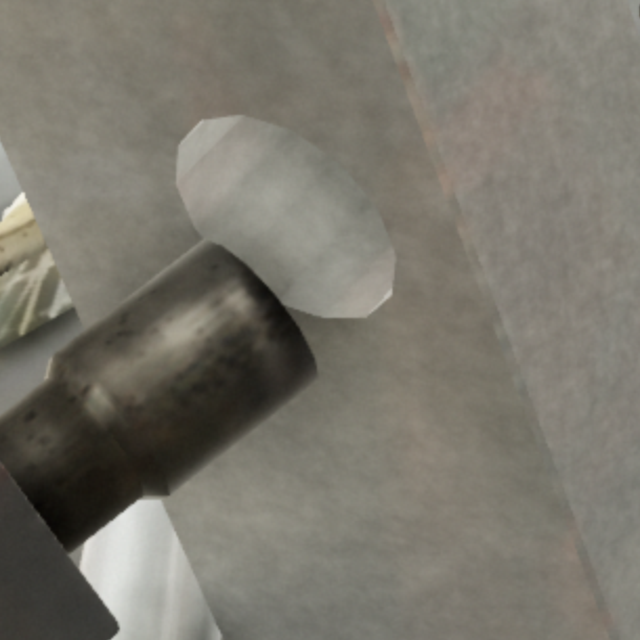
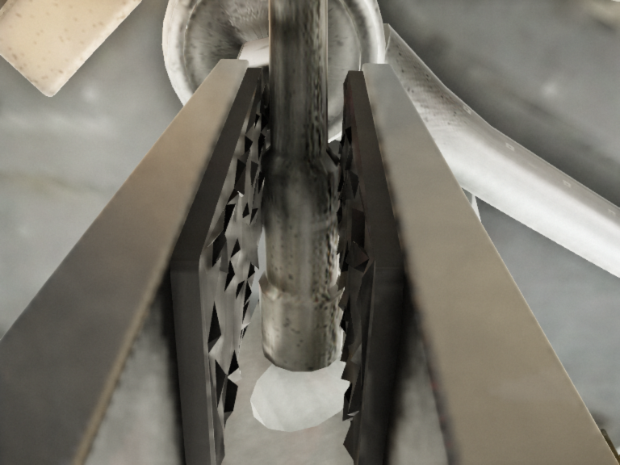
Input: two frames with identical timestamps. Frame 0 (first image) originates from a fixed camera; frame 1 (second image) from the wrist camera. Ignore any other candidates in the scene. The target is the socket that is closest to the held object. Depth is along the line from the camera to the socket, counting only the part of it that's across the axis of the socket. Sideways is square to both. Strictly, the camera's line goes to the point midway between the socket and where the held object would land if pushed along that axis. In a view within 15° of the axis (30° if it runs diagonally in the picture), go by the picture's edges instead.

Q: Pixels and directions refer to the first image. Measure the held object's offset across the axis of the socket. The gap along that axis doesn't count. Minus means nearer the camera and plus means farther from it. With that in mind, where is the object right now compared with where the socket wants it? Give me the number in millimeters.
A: +3 mm
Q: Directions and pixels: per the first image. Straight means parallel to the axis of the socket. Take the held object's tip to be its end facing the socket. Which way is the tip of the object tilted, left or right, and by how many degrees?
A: Right, 9 degrees
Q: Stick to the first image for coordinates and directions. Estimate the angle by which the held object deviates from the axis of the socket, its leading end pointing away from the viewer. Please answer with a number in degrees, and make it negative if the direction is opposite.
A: -17
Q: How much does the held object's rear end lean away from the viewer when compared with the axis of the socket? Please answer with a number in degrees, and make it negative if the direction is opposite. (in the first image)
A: 17
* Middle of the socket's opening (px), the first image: (283, 219)
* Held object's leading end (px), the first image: (257, 311)
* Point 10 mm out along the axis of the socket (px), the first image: (201, 305)
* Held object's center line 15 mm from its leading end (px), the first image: (91, 440)
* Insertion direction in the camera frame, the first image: [0.56, -0.57, 0.60]
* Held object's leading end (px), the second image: (301, 345)
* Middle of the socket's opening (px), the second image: (303, 386)
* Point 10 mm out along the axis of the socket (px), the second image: (282, 344)
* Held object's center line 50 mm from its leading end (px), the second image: (299, 49)
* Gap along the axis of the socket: 5 mm
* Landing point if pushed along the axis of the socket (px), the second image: (311, 366)
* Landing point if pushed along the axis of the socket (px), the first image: (298, 267)
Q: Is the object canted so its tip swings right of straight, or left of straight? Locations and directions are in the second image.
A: Left
